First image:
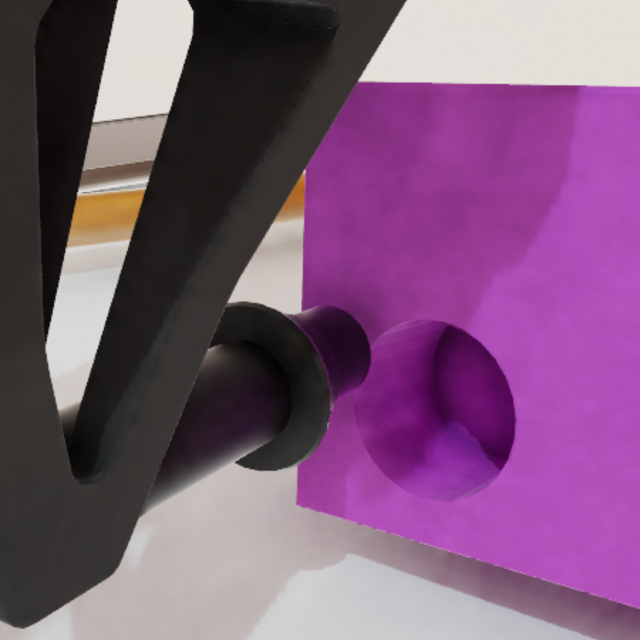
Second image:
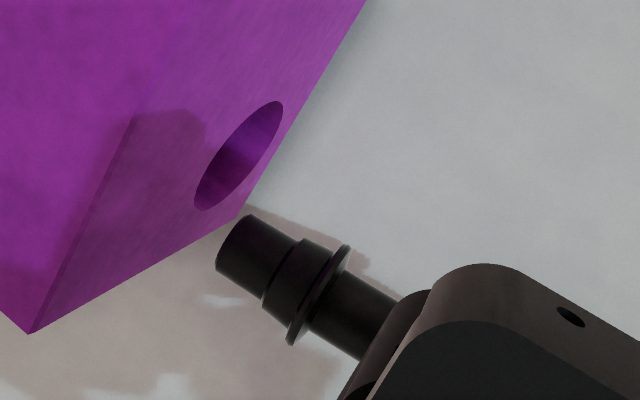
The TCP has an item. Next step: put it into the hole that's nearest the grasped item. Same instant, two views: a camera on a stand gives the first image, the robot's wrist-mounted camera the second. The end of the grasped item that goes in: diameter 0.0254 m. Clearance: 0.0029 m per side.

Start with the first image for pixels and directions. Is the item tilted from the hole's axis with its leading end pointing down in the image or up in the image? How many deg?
6 degrees up
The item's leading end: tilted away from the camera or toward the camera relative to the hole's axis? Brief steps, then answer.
If it were straight, the item would be seen about 37° from end-on
It's seen about 34° from end-on
Its tail end leans 37 - 34 = 3° toward the camera, so its leading end points away from the camera
So: Away
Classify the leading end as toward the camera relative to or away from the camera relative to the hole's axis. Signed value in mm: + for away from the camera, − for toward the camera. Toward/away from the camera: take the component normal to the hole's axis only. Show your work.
The first image: leading end at (332, 349), hole at (430, 411)
The second image: leading end at (232, 241), hole at (240, 157)
Let g be the gap along the axis, d the offset away from the first image's camera, and s the offset downward in the first image
s ≈ -15.1 mm
In the first image it looks 10.7 mm out along the axis: 0.54 g + 0.84 d + 0.07 s = 10.7
In the second image it looks 10.0 mm out along the axis: 0.96 g + 0.22 d + 0.17 s = 10.0
Solving: g = 11.6 mm, d = 6.5 mm
So: 6.5
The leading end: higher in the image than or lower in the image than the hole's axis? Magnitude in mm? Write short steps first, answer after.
Leading end at (332, 349), hole at (430, 411)
Gap along the axis ≈ 11.6 mm
Pushed straight in, it lands at (371, 338)
Its miss has a component of 88.5 px up in the image
Scale that way ≈ 5.87 px/mm
Offset = 88.5 / 5.87 = 15.1 mm
So: 15.1 mm higher
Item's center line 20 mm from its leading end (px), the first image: (264, 383)
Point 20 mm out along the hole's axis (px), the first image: (364, 439)
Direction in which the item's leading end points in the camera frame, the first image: [0.47, -0.26, 0.84]
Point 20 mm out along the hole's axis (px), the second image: (307, 209)
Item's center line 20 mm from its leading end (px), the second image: (308, 288)
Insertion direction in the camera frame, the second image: [-0.78, -0.60, 0.16]
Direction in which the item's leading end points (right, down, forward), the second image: [-0.85, -0.50, 0.14]
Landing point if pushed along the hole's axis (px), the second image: (192, 209)
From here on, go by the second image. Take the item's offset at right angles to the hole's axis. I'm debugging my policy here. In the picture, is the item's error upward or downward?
Downward
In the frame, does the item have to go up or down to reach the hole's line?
It has to go up in the frame.
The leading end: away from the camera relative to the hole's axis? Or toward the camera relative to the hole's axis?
Toward
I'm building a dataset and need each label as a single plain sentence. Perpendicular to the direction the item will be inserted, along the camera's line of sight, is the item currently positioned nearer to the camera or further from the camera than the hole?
It is positioned nearer to the camera.
